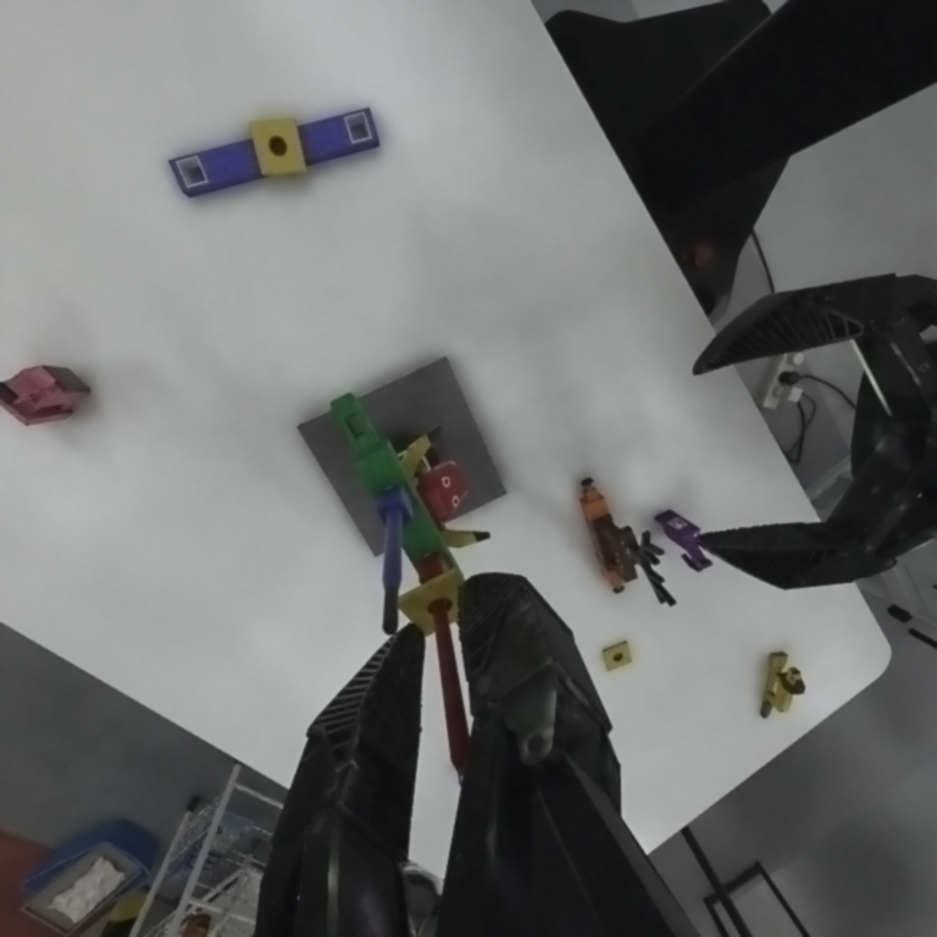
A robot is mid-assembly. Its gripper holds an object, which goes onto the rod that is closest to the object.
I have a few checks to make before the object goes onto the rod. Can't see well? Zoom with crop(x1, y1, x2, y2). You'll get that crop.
crop(390, 540, 540, 690)
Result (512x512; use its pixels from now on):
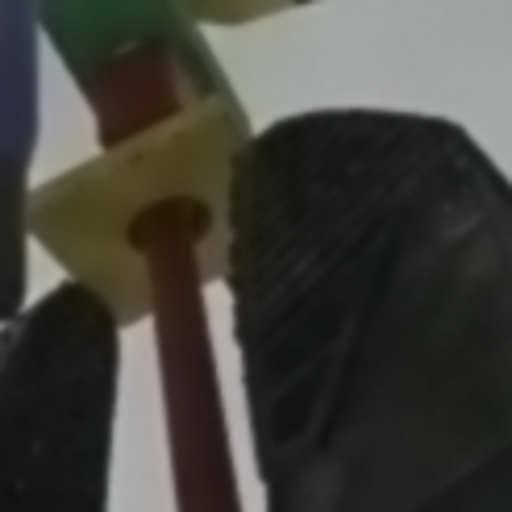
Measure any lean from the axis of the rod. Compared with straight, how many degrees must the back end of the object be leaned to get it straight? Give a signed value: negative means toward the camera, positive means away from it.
-16.3°
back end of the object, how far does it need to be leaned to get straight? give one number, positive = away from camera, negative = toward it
-16.3°
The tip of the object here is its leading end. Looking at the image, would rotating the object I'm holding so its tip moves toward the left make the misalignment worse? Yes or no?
Yes
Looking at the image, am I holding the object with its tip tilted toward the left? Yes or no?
Yes
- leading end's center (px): (164, 205)
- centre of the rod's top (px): (155, 153)
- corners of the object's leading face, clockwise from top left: (12, 197), (218, 90), (302, 212), (115, 310)
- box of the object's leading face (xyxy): [12, 90, 302, 310]
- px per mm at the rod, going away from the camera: 6.5
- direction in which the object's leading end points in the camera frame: [-0.27, -0.52, 0.81]
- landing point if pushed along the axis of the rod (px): (156, 154)
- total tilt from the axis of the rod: 17.0 degrees
